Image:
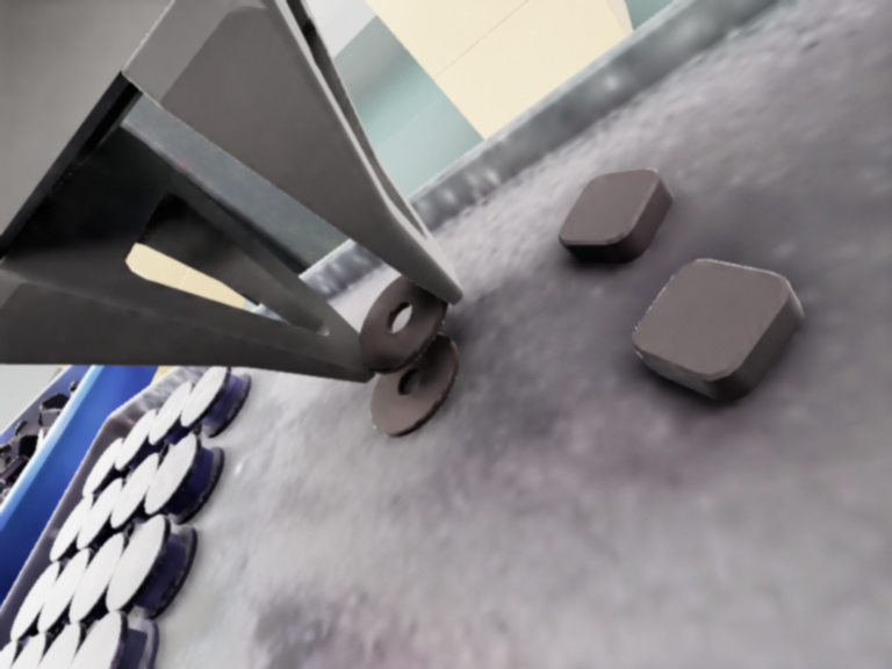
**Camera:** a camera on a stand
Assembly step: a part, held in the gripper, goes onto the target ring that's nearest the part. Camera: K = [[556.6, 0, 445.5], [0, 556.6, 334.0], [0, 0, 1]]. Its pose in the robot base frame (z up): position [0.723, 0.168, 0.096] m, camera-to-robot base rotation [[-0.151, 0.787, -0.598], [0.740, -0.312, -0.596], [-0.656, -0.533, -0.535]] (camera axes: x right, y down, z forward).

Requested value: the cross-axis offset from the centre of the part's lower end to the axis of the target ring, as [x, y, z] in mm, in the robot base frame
[10.2, -5.2, 0.0]
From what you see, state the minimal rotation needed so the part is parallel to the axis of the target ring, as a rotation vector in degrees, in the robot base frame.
[2, -5, 0]
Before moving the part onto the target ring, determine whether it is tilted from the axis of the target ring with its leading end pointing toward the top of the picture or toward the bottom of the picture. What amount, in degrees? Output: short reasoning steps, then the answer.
Leading end at (404,321)
10 mm back along its center line: (375,301)
If it were straight, that would be at (375,298)
The difference has a component of 2.1 px toward the bottom of the picture
At about 4.2 px/mm, that's 2.1 / 4.2 = 0.5 mm
Its back end leans asin(0.5 / 10) = 3° that way, so its leading end points toward the top of the picture
Answer: up, 3 deg
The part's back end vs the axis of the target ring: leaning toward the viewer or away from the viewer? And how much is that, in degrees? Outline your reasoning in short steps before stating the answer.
If it were straight, the part would be seen about 62° from end-on
It's seen about 57° from end-on
Its back end leans 62 - 57 = 5° toward the viewer, so its leading end points away from the viewer
Answer: toward, 5 deg
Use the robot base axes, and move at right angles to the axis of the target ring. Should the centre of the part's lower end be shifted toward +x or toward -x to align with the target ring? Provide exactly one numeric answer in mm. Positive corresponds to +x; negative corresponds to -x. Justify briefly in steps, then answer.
Move toward the bottom of the picture ≈ 11.2 mm, along [0.76, -0.65, 0.00]
Move away from the viewer ≈ -2.7 mm, along [-0.65, -0.76, 0.00]
x: 11.2 × 0.76 + -2.7 × -0.65 = 10.3 mm
Answer: 10.3
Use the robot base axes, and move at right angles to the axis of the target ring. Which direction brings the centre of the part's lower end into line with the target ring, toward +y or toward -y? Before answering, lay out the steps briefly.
Move toward the bottom of the picture ≈ 11.2 mm, along [0.76, -0.65, 0.00]
Move away from the viewer ≈ -2.7 mm, along [-0.65, -0.76, 0.00]
y: 11.2 × -0.65 + -2.7 × -0.76 = -5.2 mm
Answer: -y
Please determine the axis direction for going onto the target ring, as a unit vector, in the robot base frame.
[0.00, 0.00, -1.00]
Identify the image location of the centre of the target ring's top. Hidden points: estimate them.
(409,381)
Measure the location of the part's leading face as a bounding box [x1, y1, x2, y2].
[363, 271, 449, 375]
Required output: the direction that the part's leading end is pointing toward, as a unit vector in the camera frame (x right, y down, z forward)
[0.64, 0.47, 0.60]
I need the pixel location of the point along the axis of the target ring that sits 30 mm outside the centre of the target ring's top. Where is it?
(316,315)
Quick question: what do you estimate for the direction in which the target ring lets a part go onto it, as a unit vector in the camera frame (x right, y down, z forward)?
[0.66, 0.53, 0.54]
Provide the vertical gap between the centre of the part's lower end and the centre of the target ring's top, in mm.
9.9 mm
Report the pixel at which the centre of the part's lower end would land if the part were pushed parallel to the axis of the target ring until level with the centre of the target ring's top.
(431,342)
